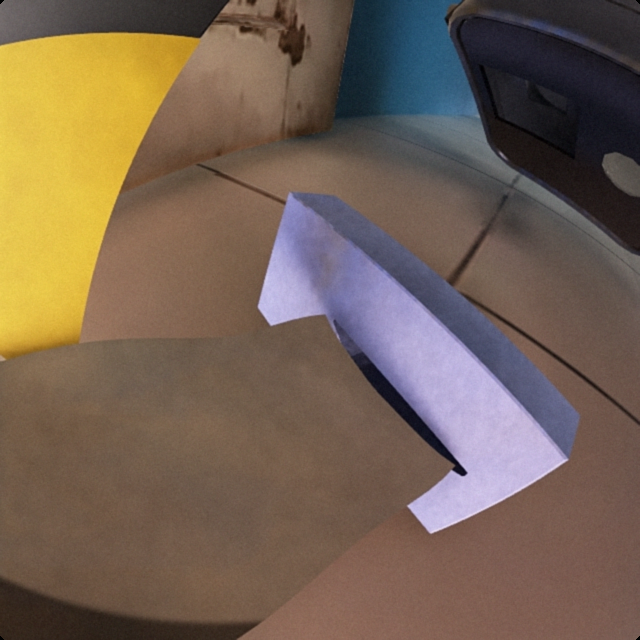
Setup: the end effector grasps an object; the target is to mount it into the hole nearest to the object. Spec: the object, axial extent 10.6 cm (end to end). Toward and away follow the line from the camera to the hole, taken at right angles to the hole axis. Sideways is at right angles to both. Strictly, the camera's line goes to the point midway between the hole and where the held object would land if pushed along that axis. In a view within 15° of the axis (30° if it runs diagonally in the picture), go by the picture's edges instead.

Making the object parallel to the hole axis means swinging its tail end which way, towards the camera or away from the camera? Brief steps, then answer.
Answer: If it were straight, the object would be seen about 46° from end-on
It's seen about 39° from end-on
Its tail end leans 46 - 39 = 7° towards the camera, so its leading end points away from the camera
Final answer: Away

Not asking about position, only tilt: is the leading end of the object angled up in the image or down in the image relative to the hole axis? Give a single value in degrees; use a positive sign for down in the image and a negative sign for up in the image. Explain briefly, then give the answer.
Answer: Leading end at (382, 389)
50 mm back along its center line: (204, 449)
If it were straight, that would be at (204, 469)
The difference has a component of 16.9 px up in the image
At about 5.54 px/mm, that's 16.9 / 5.54 = 3.1 mm
Its tail end leans asin(3.1 / 50) = 4° that way, so its leading end points down in the image
Final answer: 4

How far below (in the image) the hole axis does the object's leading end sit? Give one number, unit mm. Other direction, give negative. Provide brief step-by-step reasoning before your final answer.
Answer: Leading end at (382, 389), hole at (391, 398)
Gap along the axis ≈ 2.1 mm
Pushed straight in, it lands at (387, 386)
Its miss has a component of 12.5 px up in the image
Scale that way ≈ 3.59 px/mm
Offset = 12.5 / 3.59 = 3.5 mm
Final answer: -3.5

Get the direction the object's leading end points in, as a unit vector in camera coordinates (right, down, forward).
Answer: [0.73, -0.07, 0.68]

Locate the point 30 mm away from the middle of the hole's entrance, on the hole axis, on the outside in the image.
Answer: (304, 445)
